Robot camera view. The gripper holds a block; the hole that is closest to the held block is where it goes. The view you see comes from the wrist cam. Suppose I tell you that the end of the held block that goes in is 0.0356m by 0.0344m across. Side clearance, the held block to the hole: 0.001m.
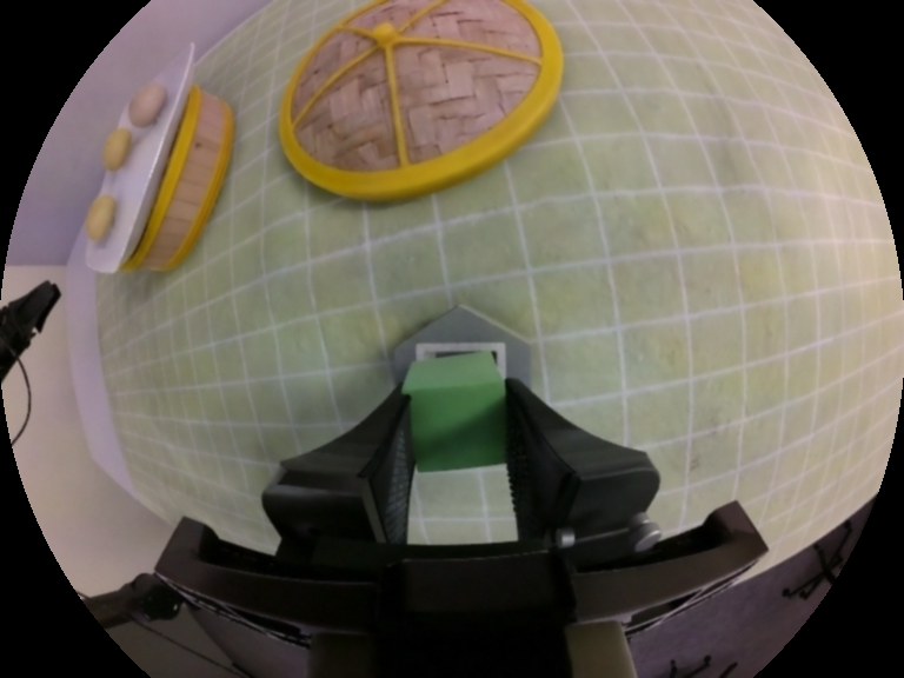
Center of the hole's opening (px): (460, 387)
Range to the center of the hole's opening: 15.7 cm
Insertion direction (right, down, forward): [0.22, -0.10, 0.97]
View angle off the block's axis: 23 deg
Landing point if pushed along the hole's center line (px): (462, 383)

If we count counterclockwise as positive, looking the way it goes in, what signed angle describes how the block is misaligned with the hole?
5°

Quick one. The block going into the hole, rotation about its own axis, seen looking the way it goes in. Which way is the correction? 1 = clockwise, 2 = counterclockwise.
1

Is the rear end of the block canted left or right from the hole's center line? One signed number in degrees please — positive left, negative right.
-14

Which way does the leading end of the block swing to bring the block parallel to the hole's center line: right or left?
Right

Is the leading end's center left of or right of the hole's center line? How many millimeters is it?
1.1 mm right

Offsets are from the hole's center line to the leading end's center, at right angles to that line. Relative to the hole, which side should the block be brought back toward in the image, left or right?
Left

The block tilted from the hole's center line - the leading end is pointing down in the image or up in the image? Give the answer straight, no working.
Up

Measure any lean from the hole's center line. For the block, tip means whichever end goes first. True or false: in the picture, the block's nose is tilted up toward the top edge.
True

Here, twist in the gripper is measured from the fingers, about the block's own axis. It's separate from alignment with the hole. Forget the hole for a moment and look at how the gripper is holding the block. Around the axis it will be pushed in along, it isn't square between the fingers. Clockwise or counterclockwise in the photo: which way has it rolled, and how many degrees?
counterclockwise, 7 degrees

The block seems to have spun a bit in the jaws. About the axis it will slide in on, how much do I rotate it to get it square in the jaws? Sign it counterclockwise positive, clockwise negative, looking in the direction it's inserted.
-7°
